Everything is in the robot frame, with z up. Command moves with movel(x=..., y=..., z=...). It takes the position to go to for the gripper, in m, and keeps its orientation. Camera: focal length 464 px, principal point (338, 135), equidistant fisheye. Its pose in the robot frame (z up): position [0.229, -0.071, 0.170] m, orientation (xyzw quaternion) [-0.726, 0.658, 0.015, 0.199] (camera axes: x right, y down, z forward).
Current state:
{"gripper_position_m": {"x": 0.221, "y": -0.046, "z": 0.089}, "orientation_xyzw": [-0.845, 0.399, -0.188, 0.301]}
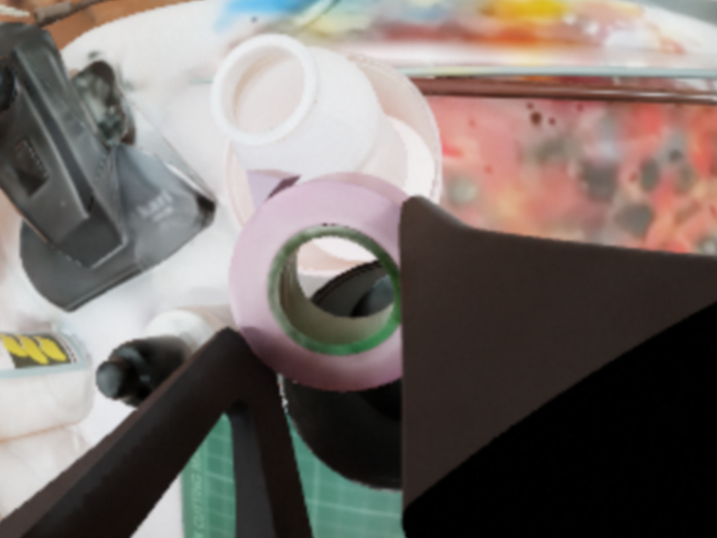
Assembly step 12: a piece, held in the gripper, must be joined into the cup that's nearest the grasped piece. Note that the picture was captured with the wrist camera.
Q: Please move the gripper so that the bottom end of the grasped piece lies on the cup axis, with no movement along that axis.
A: movel(x=0.193, y=-0.058, z=0.089)
